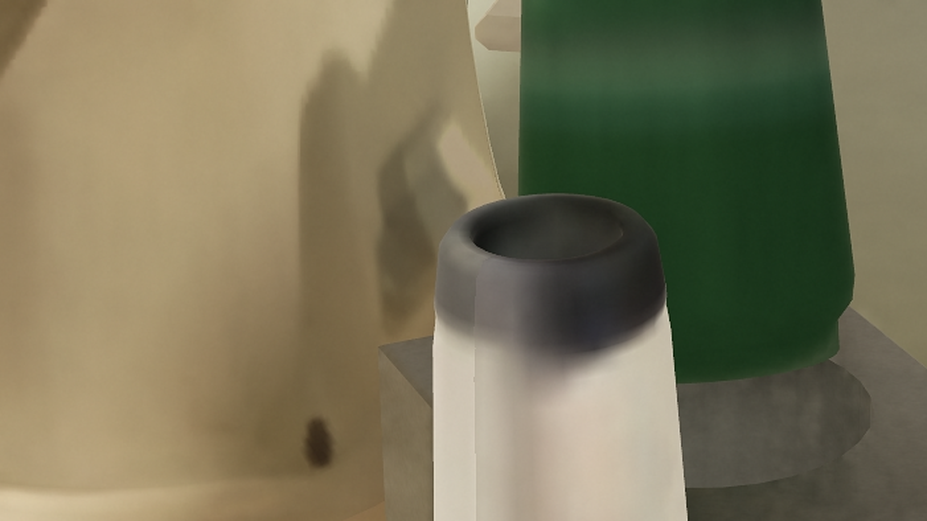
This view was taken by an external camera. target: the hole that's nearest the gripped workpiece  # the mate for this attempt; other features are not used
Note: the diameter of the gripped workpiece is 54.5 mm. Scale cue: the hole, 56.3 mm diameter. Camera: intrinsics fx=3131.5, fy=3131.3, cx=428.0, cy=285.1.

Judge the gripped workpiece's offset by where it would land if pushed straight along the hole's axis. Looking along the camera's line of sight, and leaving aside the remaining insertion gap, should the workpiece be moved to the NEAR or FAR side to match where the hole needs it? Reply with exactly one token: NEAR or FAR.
NEAR

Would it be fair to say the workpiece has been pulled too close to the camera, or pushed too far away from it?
pushed

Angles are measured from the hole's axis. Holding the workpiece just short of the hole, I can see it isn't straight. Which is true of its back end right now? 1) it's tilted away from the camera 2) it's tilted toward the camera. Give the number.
1

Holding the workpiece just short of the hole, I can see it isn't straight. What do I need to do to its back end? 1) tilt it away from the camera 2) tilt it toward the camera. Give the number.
2

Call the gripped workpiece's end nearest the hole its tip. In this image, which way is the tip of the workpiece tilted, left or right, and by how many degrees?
Right, 3 degrees

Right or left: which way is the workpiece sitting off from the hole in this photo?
left

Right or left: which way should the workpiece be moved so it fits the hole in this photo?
right

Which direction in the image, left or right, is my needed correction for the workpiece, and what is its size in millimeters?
Right, 1.5 mm
